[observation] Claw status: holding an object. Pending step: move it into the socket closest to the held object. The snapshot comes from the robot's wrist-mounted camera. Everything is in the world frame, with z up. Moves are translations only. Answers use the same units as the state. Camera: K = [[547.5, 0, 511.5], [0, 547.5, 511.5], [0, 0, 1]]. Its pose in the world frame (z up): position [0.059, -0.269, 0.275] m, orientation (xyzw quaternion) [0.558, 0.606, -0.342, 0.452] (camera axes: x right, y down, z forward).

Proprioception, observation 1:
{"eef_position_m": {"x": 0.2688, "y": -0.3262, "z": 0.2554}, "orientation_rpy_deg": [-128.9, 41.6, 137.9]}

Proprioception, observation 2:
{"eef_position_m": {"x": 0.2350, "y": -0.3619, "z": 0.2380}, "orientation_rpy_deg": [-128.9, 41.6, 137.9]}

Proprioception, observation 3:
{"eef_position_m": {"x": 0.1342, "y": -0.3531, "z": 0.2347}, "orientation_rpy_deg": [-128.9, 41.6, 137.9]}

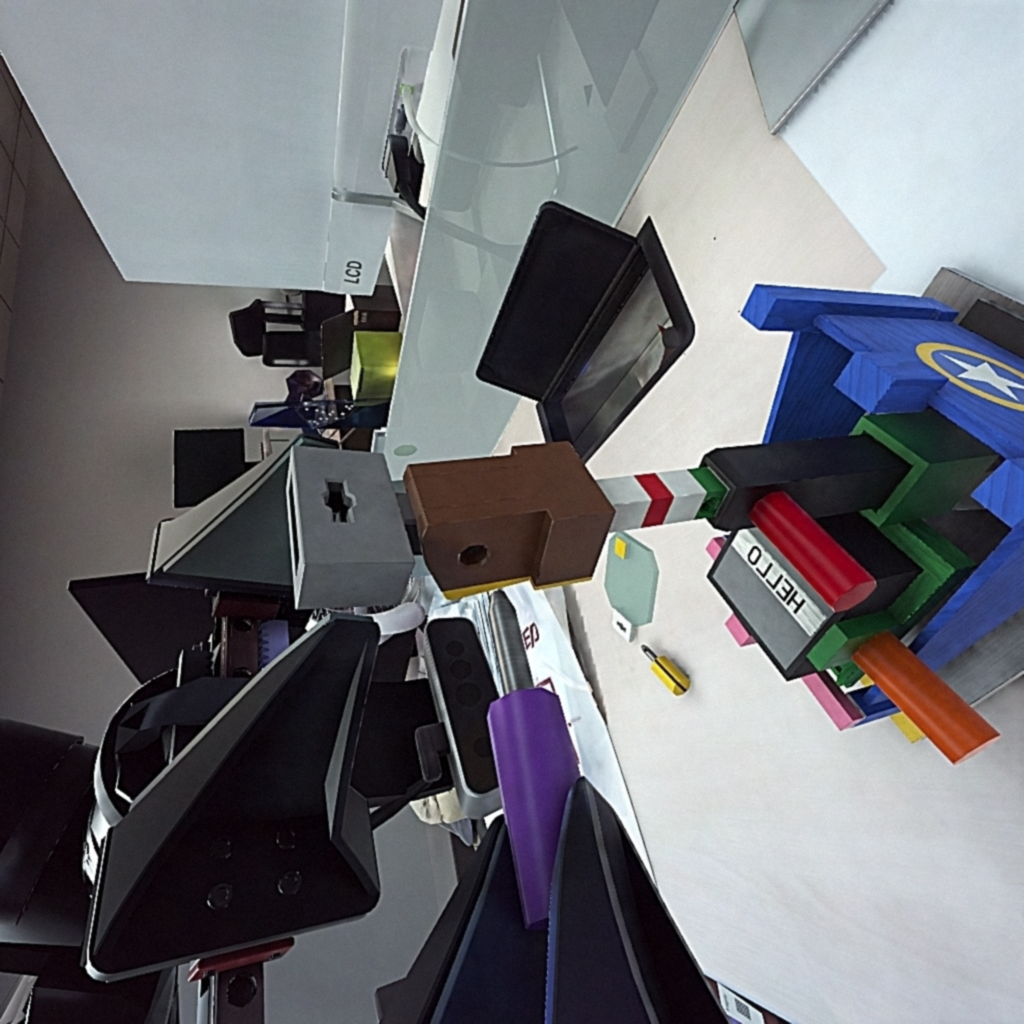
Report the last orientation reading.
[-128.9, 41.6, 137.9]
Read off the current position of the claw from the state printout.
{"x": 0.1342, "y": -0.3531, "z": 0.2347}
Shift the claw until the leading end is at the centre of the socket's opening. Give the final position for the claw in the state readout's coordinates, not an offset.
{"x": 0.1260, "y": -0.3610, "z": 0.2380}
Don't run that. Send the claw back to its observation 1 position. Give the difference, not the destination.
{"x": 0.1346, "y": 0.0269, "z": 0.0207}
